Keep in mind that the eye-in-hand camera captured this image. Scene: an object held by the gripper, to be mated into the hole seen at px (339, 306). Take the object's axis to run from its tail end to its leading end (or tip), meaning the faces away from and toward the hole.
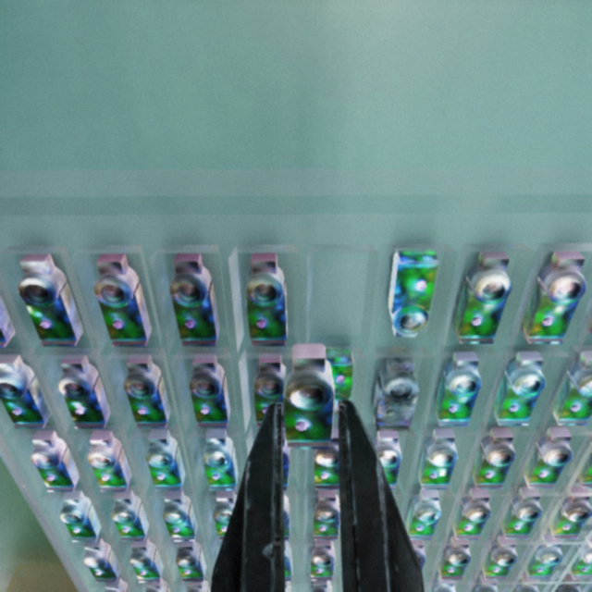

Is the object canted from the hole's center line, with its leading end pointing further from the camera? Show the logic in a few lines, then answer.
If it were straight, the object would be seen about 46° from end-on
It's seen about 49° from end-on
Its tail end leans 49 - 46 = 3° further from the camera, so its leading end points nearer to the camera
So: No

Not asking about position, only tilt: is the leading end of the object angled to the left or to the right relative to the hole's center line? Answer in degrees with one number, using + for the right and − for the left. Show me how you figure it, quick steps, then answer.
Leading end at (308, 386)
10 mm back along its center line: (309, 417)
If it were straight, that would be at (309, 416)
The difference has a component of 0.1 px to the left
At about 3.98 px/mm, that's 0.1 / 3.98 = 0.0 mm
Its tail end leans asin(0.0 / 10) = 0° that way
So: 0
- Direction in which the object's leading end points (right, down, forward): [-0.01, -0.62, 0.79]
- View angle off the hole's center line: 38 deg
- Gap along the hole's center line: 35.2 mm
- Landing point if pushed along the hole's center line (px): (305, 307)
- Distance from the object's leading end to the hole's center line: 11.1 mm
